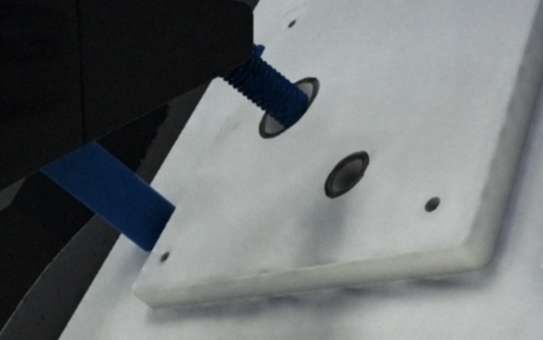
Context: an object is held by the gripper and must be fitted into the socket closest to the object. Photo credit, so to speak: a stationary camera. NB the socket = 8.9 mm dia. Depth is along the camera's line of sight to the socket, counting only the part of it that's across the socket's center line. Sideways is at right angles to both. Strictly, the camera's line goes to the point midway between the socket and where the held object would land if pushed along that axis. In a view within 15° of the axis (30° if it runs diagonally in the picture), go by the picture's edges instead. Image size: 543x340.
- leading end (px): x=296, y=111
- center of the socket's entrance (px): x=346, y=173
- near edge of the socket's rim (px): x=353, y=181
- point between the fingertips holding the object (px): x=238, y=30
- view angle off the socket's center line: 61°
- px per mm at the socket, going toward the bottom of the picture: 4.6
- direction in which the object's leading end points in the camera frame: [0.72, 0.56, 0.41]
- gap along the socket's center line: 18.7 mm
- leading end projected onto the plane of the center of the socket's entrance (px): x=353, y=166
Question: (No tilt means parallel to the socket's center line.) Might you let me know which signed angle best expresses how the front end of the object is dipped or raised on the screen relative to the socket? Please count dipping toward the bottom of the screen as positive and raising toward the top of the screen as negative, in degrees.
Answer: -5°
